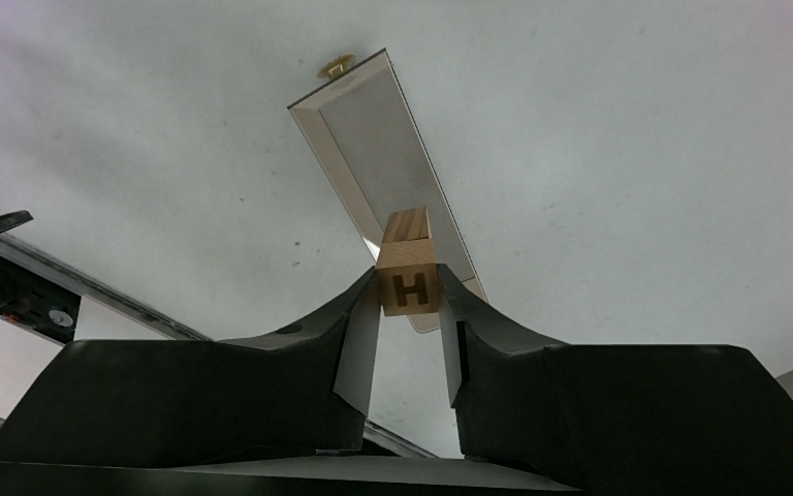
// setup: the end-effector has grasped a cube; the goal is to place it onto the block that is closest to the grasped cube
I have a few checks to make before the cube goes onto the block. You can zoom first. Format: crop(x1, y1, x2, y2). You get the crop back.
crop(340, 190, 460, 310)
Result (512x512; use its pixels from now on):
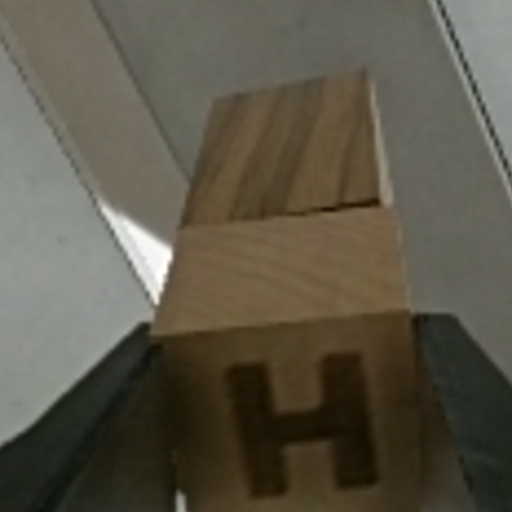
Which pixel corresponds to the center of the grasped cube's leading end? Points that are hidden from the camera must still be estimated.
[299, 311]
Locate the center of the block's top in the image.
[297, 307]
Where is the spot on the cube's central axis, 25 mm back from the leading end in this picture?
[295, 411]
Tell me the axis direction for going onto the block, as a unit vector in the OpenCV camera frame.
[0.07, -0.44, 0.89]
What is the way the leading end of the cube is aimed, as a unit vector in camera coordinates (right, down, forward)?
[0.06, -0.43, 0.90]
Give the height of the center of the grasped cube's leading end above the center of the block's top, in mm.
4 mm
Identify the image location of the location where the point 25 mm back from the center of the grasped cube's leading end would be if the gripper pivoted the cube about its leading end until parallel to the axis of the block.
[294, 414]
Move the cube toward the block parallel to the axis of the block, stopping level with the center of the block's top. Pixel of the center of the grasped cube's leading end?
[300, 297]
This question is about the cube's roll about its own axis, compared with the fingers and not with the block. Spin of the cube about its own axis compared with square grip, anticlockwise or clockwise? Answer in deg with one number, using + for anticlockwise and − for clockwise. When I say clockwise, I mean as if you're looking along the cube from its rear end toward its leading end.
6
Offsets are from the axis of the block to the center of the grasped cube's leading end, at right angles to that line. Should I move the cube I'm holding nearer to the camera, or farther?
I should move it farther.
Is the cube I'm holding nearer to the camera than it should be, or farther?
It's nearer than it should be.
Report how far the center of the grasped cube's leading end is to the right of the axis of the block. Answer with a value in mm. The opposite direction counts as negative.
0
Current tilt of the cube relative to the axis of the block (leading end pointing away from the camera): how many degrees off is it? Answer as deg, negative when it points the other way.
1
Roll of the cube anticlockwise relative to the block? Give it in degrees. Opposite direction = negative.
-4
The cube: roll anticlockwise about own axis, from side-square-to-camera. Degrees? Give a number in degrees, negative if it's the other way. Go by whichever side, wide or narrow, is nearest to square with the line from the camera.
10
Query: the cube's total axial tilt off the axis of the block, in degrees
1°
